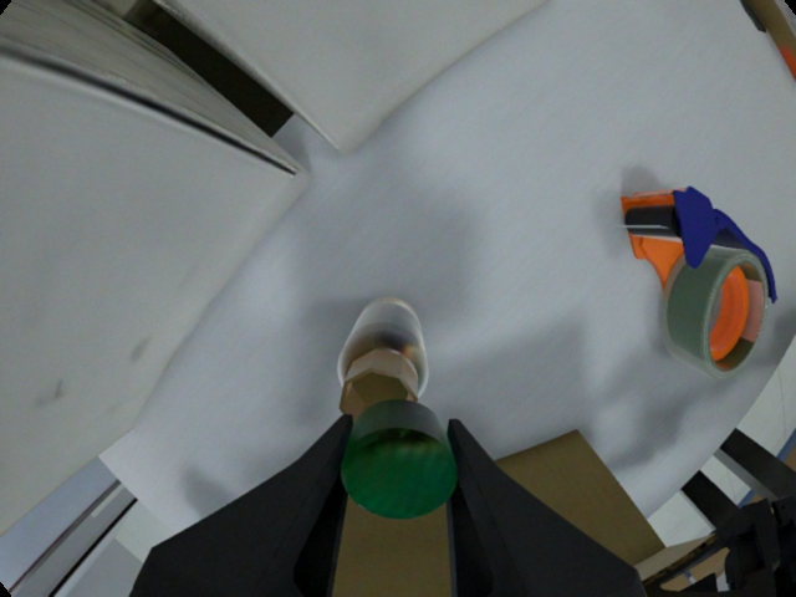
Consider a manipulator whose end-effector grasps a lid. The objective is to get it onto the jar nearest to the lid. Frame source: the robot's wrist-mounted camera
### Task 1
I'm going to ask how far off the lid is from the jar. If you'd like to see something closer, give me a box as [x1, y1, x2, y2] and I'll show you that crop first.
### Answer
[310, 330, 490, 510]
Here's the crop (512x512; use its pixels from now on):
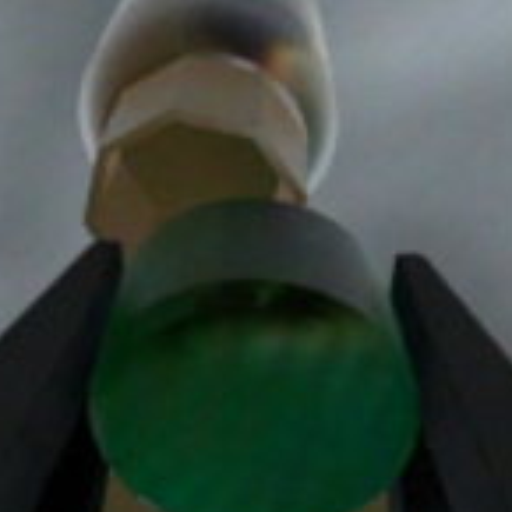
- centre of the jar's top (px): (193, 213)
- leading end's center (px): (253, 320)
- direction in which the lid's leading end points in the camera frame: [0.02, -0.06, 1.00]
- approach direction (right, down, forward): [0.03, -0.19, 0.98]
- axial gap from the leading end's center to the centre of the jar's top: 6.6 mm
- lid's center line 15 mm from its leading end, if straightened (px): (249, 402)
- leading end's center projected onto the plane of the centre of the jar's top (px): (255, 290)
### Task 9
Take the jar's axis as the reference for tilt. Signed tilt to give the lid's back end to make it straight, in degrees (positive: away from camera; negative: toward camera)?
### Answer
+7°
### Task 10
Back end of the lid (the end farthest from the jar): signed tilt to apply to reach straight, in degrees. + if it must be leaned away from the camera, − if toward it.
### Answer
7°
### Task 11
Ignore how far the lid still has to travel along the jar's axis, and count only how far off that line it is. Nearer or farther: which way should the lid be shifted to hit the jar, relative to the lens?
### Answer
Nearer
